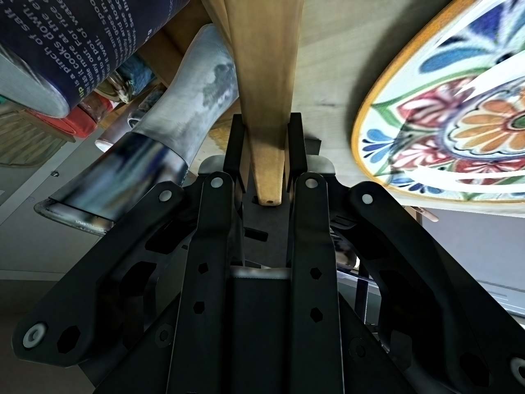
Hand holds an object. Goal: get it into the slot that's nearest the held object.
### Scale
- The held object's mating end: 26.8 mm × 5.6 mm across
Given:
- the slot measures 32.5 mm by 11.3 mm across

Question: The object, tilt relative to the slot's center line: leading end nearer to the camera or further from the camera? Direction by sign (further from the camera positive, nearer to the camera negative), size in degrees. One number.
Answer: 5
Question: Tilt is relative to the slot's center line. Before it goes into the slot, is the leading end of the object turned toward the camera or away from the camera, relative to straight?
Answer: away
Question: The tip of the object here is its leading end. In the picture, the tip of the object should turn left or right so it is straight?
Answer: right
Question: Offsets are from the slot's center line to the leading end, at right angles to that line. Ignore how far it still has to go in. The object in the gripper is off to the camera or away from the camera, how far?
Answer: To the camera, 6.1 mm.
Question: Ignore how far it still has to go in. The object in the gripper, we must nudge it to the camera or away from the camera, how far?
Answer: Away from the camera, 6.1 mm.
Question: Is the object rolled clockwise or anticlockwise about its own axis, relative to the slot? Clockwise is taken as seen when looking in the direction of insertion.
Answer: Anticlockwise
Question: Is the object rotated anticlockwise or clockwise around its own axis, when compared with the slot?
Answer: Anticlockwise
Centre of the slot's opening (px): x=264, y=201
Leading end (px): x=270, y=203
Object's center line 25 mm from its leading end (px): x=269, y=196
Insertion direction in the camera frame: [0.14, 0.42, 0.90]
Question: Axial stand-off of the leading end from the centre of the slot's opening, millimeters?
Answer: Unclear at this size: about 0 to 6 mm. A closer look would help.
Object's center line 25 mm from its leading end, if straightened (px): x=267, y=195
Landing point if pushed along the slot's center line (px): x=270, y=204
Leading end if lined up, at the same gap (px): x=264, y=200
